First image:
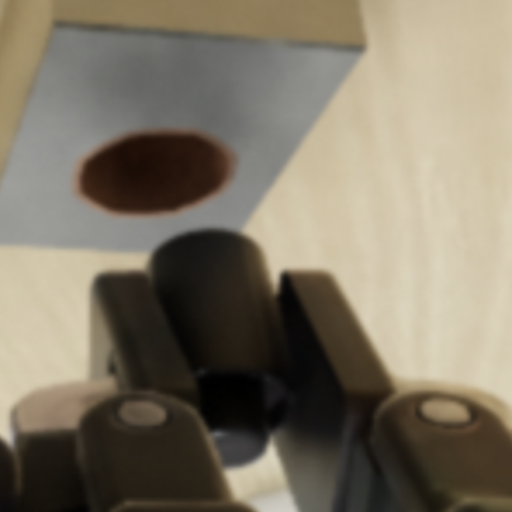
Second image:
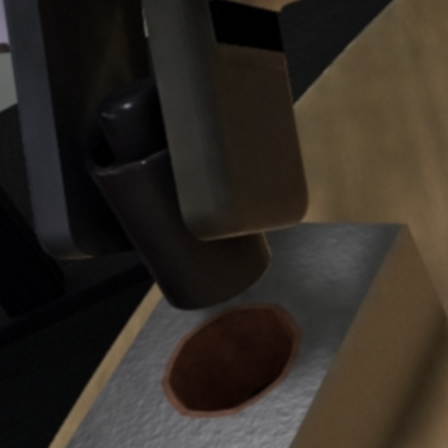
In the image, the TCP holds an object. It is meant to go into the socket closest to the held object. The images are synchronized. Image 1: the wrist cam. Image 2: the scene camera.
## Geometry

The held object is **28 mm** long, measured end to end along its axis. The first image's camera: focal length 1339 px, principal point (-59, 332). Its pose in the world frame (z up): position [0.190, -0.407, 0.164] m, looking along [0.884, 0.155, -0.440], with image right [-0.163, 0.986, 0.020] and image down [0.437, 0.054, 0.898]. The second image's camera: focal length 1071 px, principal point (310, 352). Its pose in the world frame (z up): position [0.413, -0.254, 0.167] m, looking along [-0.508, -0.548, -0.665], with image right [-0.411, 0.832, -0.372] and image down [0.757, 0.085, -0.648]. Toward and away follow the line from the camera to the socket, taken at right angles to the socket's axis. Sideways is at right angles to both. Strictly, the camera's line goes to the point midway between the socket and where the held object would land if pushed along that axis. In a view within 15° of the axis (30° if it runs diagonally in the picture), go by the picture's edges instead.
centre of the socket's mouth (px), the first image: (153, 175)
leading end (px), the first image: (204, 267)
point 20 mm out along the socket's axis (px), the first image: (167, 305)
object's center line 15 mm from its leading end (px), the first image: (216, 360)
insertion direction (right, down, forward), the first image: [-0.02, -0.90, 0.44]
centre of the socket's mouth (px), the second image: (230, 358)
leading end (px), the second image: (219, 277)
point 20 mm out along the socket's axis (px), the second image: (169, 263)
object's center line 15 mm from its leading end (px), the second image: (174, 184)
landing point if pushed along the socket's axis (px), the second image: (263, 349)
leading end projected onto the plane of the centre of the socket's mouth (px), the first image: (192, 168)
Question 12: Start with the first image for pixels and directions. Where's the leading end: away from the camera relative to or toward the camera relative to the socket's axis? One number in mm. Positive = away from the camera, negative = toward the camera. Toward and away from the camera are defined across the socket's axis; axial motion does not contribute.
-0.4
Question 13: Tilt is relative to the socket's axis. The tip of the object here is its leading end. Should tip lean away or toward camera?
toward
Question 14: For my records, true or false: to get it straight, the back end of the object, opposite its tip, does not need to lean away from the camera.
False
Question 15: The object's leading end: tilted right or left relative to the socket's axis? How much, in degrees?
0°
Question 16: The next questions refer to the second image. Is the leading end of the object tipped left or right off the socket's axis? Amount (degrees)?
left, 5°
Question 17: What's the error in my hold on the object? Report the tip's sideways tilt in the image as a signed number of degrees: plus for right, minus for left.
-5°
